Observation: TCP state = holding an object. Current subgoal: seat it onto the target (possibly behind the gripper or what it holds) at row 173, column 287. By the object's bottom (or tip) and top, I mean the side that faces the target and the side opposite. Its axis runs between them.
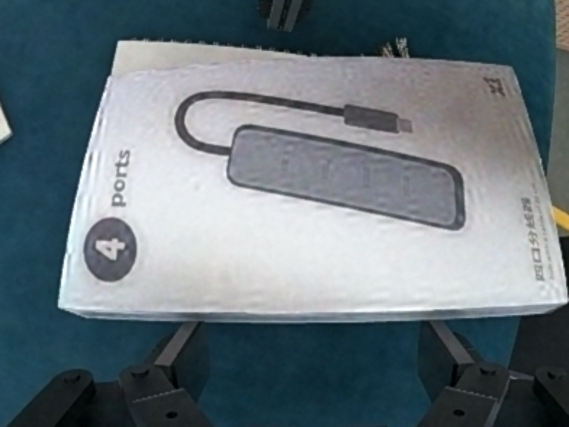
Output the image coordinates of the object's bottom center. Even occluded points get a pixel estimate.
(316, 189)

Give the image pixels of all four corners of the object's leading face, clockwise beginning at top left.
(125, 101), (507, 94), (552, 312), (85, 317)

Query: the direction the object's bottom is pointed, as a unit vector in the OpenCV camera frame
[0.02, 0.32, 0.95]

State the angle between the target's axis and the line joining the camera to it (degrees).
17 degrees

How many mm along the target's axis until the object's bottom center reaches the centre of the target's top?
Unclear from this far: probably 41 to 65 mm. A closer look would help.

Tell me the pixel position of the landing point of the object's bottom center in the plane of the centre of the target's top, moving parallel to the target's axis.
(290, 209)

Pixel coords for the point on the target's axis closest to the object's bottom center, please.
(312, 143)

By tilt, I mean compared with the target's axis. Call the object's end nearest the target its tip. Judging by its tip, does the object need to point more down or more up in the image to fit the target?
up

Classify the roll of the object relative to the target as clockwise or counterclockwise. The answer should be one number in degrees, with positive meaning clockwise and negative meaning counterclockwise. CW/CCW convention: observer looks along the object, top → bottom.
-1

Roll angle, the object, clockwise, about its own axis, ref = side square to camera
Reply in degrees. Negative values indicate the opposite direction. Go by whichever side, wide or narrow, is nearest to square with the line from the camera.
1

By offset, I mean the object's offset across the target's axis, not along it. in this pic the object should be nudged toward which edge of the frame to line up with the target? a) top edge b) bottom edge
a

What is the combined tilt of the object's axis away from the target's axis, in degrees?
21 degrees
